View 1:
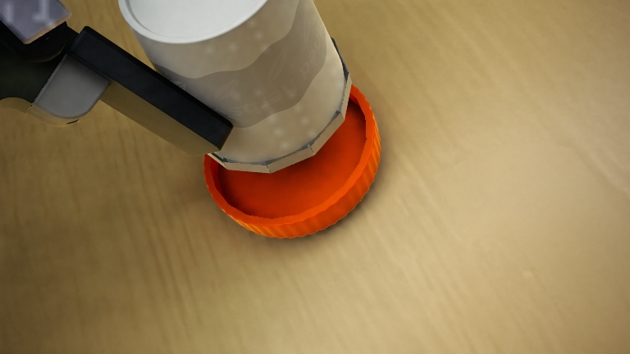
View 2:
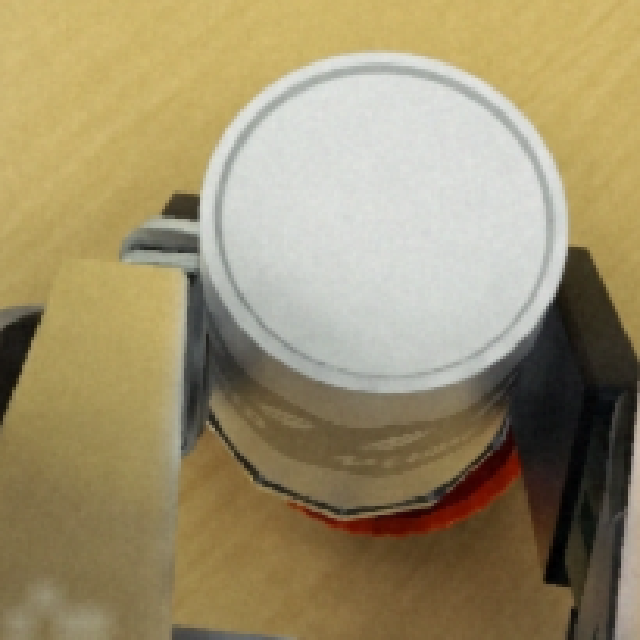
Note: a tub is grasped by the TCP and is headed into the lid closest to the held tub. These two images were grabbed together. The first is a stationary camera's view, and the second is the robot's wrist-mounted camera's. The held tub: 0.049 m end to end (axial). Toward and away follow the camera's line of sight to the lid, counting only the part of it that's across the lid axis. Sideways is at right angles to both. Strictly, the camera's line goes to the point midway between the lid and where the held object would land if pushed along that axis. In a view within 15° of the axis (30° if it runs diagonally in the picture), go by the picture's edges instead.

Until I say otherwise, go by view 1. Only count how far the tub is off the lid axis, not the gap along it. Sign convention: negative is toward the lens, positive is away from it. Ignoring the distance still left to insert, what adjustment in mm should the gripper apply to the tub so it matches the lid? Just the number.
-4.1

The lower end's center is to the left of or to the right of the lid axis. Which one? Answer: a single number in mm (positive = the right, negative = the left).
2.9

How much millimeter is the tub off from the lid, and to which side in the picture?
2.9 mm to the right

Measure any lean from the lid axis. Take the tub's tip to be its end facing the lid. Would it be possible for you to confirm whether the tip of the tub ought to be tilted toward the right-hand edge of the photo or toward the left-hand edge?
It ought to be tilted toward the right-hand edge.

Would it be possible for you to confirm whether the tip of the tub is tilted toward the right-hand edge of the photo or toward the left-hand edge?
It is tilted toward the left-hand edge.

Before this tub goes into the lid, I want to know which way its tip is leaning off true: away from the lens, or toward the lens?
Away from the lens

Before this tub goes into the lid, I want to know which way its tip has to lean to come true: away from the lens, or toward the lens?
Toward the lens

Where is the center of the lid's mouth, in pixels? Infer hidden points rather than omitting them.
[285, 143]

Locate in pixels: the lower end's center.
[267, 97]

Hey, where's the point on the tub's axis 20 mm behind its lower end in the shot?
[244, 53]

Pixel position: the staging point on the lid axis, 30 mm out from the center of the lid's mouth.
[243, 80]

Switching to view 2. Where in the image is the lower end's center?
[359, 348]

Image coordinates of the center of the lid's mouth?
[389, 356]

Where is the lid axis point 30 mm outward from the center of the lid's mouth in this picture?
[400, 319]

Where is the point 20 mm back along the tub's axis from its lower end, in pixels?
[368, 303]

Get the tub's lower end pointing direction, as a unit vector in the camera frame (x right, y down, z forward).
[-0.09, 0.45, 0.89]

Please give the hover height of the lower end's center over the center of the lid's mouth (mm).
15.4

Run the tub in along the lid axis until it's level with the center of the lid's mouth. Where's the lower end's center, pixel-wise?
[357, 365]

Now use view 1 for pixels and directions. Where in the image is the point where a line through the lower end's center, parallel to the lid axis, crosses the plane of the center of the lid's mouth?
[288, 128]

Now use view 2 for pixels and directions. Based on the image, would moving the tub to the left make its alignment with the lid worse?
Yes

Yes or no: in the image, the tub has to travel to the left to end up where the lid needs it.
No
